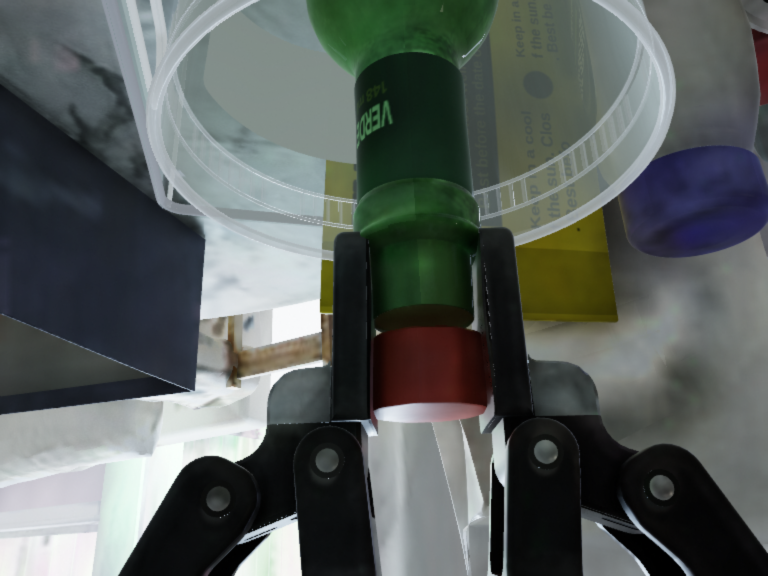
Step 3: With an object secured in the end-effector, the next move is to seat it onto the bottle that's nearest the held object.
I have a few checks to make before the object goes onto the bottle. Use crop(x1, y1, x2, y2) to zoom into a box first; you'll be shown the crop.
crop(350, 250, 550, 450)
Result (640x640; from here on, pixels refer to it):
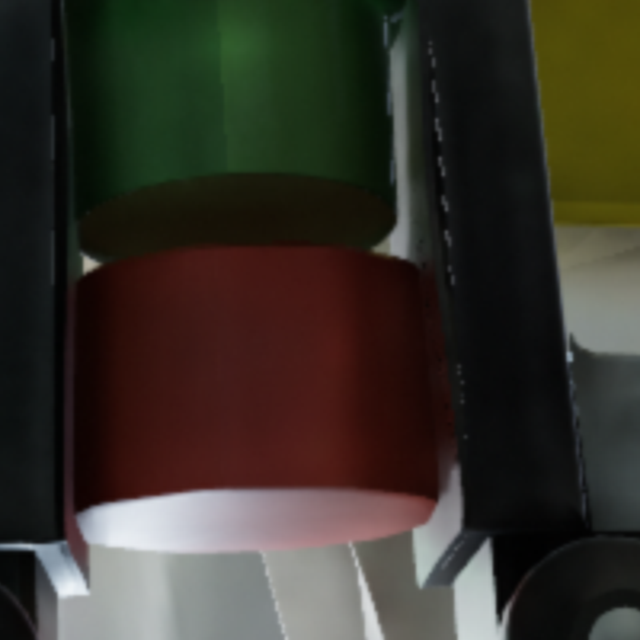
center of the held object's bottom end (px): (242, 293)
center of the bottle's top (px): (232, 232)
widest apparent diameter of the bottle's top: 329 px
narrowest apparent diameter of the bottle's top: 108 px
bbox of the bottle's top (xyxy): [69, 172, 398, 283]
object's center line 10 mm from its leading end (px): (250, 451)
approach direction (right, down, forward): [-0.03, -0.93, 0.38]
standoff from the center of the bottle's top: 2.8 mm
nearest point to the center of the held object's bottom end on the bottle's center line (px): (235, 275)
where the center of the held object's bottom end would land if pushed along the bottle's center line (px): (240, 251)
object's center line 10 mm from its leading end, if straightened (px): (251, 450)
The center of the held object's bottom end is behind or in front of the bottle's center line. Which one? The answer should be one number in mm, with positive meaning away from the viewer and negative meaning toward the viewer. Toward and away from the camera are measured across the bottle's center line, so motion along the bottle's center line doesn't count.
+3.8
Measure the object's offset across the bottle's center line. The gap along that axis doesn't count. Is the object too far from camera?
Yes
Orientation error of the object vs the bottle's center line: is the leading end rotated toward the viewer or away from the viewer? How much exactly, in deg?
toward, 2°
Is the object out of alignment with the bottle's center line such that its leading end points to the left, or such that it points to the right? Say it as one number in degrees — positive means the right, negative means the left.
0
